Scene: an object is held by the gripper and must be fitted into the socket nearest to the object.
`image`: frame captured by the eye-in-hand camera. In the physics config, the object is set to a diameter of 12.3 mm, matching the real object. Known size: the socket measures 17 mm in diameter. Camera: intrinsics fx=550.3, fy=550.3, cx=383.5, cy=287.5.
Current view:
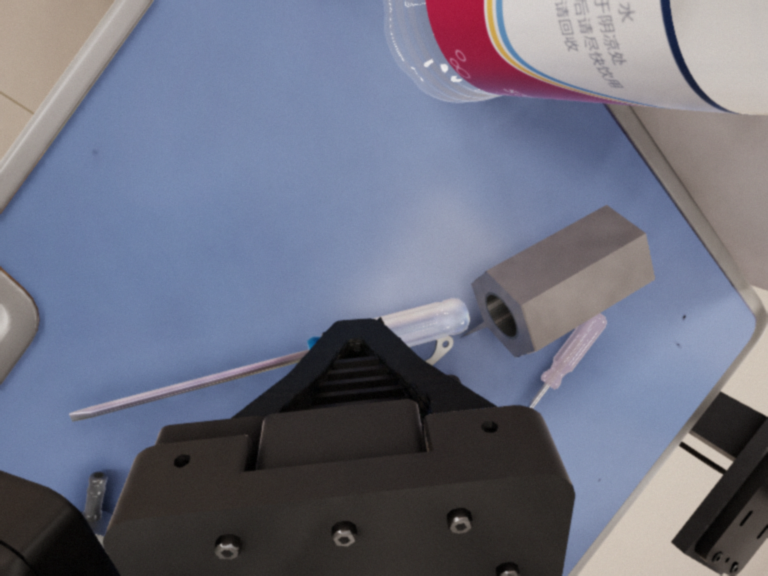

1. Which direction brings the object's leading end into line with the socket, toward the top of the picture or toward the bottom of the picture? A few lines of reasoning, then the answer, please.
Leading end at (466, 312), socket at (501, 315)
Gap along the axis ≈ 12.8 mm
Pushed straight in, it lands at (496, 296)
Its miss has a component of 19.8 px toward the top of the picture
Scale that way ≈ 2.83 px/mm
Offset = 19.8 / 2.83 = 7.0 mm
Answer: down
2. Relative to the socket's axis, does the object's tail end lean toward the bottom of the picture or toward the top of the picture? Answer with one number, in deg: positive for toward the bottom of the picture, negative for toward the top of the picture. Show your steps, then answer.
Leading end at (466, 312)
50 mm back along its center line: (326, 349)
If it were straight, that would be at (340, 384)
The difference has a component of 36.4 px toward the top of the picture
At about 3.07 px/mm, that's 36.4 / 3.07 = 11.9 mm
Its tail end leans asin(11.9 / 50) = 14° that way, so its leading end points toward the bottom of the picture
Answer: -14
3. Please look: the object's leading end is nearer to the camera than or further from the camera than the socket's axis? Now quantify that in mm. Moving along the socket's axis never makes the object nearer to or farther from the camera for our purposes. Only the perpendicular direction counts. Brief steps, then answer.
Leading end at (466, 312), socket at (501, 315)
Gap along the axis ≈ 12.8 mm
Pushed straight in, it lands at (496, 296)
Its miss has a component of 5.9 px nearer to the camera
Scale that way ≈ 1.12 px/mm
Offset = 5.9 / 1.12 = 5.3 mm
Answer: nearer, 5.3 mm
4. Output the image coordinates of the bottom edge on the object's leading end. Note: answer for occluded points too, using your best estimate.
(470, 326)
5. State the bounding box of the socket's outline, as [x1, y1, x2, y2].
[486, 294, 516, 336]
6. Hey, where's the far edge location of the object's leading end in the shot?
(462, 315)
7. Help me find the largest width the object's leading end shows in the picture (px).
29 px
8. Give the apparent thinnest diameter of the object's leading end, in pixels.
10 px
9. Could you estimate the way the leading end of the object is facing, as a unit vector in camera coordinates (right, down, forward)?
[0.95, -0.23, 0.22]
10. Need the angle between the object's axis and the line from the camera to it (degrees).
70°
